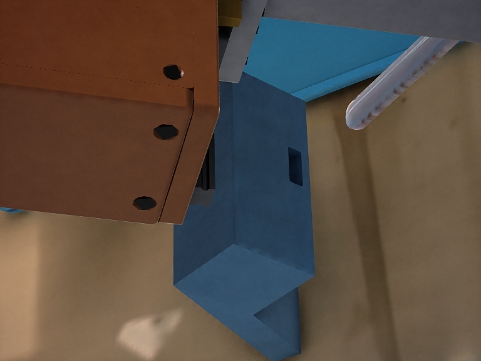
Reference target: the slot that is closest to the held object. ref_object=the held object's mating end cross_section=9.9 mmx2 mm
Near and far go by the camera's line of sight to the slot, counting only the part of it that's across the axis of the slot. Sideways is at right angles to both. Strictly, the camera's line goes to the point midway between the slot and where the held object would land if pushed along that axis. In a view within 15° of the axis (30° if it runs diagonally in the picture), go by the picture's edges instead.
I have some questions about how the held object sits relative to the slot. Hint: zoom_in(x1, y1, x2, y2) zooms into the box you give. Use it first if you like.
zoom_in(240, 0, 460, 220)
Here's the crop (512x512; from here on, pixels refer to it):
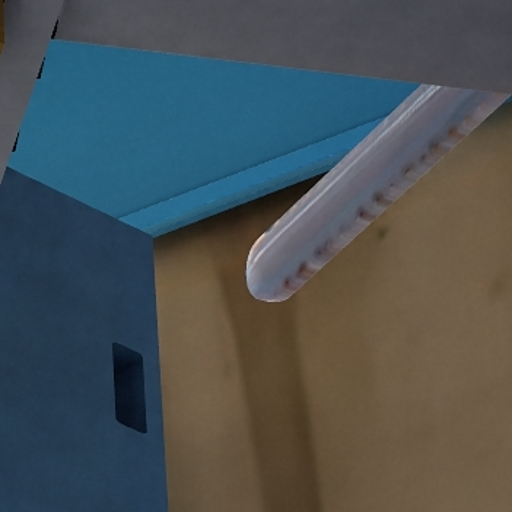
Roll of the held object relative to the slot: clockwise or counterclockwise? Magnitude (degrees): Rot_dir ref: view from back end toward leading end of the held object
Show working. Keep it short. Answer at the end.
Across its leading end, its midline runs from (246, 264) to (257, 306)
Matched to the slot, that would run from (249, 265) to (254, 305)
So it's rolled about 8° counterclockwise
Final answer: Counterclockwise, 8°
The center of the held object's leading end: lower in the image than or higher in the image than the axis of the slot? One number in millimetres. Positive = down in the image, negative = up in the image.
-1.5
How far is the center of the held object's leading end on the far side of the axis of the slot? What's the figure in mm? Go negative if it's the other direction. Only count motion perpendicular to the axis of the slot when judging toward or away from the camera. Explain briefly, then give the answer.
Leading end at (251, 285), slot at (129, 387)
Gap along the axis ≈ 26.1 mm
Pushed straight in, it lands at (122, 378)
Its miss has a component of 0.1 px toward the camera
Scale that way ≈ 4.55 px/mm
Offset = 0.1 / 4.55 = 0.0 mm
Final answer: 0.0
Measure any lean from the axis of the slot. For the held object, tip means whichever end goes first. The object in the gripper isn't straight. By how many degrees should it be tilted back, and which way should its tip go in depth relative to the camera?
2°, tip toward the camera
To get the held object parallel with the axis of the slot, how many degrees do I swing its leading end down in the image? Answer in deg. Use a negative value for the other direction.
-6
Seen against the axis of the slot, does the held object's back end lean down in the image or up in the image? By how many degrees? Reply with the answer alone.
Up, 6°
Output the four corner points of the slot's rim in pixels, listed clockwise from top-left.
(112, 340), (142, 354), (147, 435), (115, 421)
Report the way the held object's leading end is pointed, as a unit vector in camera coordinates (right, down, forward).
[-0.54, 0.52, 0.66]
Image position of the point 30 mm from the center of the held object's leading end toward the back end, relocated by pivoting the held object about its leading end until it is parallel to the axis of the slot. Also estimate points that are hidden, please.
(412, 169)
